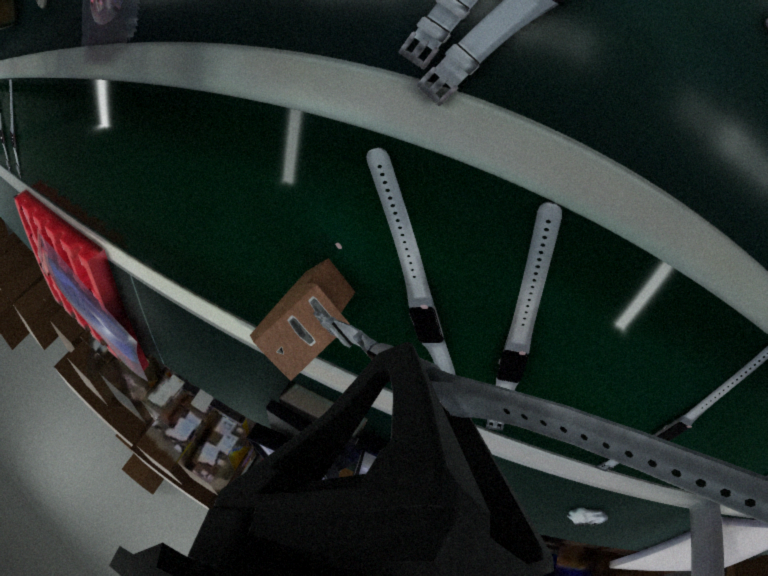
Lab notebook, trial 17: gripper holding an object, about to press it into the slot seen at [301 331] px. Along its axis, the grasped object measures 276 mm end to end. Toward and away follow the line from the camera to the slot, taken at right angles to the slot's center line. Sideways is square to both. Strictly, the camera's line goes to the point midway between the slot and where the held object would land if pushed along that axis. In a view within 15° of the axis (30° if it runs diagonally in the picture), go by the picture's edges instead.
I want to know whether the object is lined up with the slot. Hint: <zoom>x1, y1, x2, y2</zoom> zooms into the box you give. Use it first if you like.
<zoom>260, 240, 380, 360</zoom>
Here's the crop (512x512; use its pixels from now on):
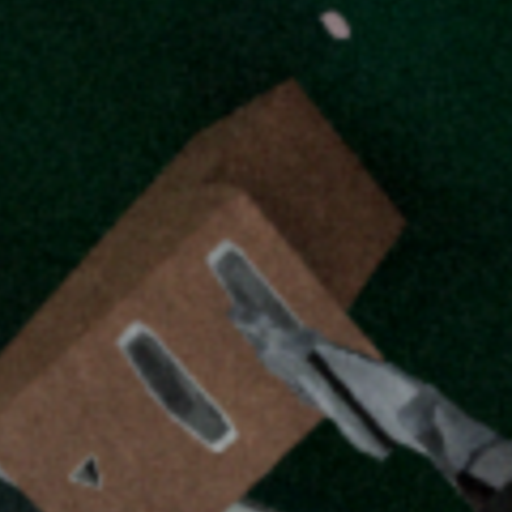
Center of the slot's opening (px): (175, 390)
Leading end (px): (267, 354)
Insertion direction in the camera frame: [-0.45, -0.04, 0.89]
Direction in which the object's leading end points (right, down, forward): [-0.46, -0.07, 0.88]
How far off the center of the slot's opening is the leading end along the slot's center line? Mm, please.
Unclear from this far: probably 15 to 42 mm. A closer look would help.
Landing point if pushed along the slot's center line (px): (235, 339)
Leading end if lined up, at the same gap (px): (203, 409)
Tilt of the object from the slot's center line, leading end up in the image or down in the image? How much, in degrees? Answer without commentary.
1° up
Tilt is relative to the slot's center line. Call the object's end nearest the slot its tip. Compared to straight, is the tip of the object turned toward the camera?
Yes
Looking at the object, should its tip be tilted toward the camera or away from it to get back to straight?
away
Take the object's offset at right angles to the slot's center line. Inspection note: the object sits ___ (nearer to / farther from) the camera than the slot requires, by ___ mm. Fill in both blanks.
Farther from, 5.0 mm
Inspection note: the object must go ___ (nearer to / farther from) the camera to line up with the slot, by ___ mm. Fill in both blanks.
Nearer to, 5.0 mm
